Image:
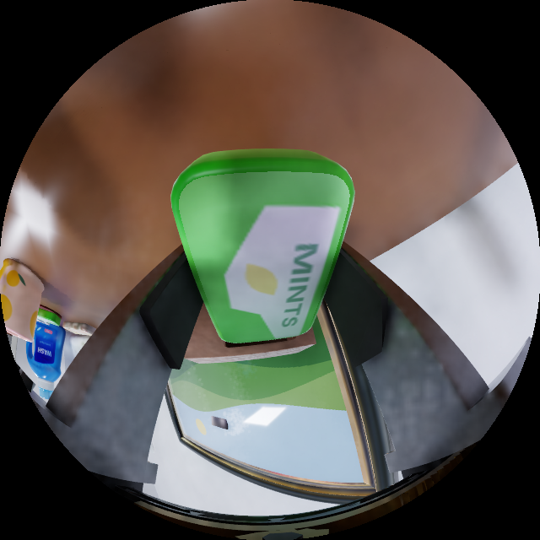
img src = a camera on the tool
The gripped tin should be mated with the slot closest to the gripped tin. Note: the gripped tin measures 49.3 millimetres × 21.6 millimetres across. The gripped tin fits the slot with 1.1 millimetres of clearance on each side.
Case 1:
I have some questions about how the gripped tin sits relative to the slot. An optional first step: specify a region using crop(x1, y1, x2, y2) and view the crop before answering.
crop(130, 50, 440, 360)
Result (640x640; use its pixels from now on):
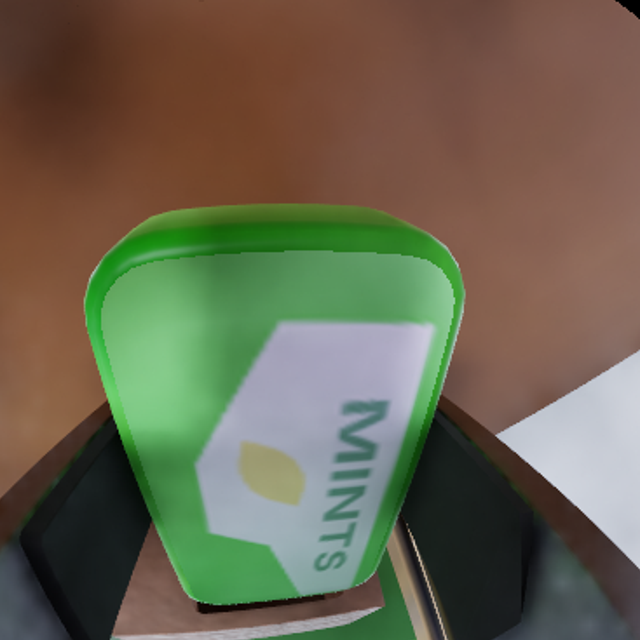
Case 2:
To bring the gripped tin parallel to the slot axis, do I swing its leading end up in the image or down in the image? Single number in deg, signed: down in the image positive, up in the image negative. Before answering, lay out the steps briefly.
Leading end at [277, 568]
50 mm back along its center line: [276, 431]
If it were straight, that would be at [314, 485]
The difference has a component of 56.5 px up in the image
At about 4.99 px/mm, that's 56.5 / 4.99 = 11.3 mm
Its back end leans asin(11.3 / 50) = 13° that way, so its leading end points down in the image
Answer: -13
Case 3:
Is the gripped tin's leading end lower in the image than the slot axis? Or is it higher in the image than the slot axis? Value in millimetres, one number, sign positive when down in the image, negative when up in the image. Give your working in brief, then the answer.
Leading end at [277, 568], slot at [266, 573]
Gap along the axis ≈ 23.6 mm
Pushed straight in, it lands at [269, 586]
Its miss has a component of 13.4 px down in the image
Scale that way ≈ 2.84 px/mm
Offset = 13.4 / 2.84 = 4.7 mm
Answer: 4.7
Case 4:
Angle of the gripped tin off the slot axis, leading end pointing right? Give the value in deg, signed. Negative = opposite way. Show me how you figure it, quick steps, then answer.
Leading end at [277, 568]
50 mm back along its center line: [276, 431]
If it were straight, that would be at [314, 485]
The difference has a component of 36.4 px left
At about 5.85 px/mm, that's 36.4 / 5.85 = 6.2 mm
Its back end leans asin(6.2 / 50) = 7° that way, so its leading end points right
Answer: 7
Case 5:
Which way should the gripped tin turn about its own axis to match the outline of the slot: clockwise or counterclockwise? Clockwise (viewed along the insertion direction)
Counterclockwise
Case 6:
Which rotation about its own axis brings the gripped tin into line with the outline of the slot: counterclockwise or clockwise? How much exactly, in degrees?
2 degrees counterclockwise
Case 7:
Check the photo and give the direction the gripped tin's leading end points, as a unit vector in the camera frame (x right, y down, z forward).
[-0.02, 0.72, 0.70]
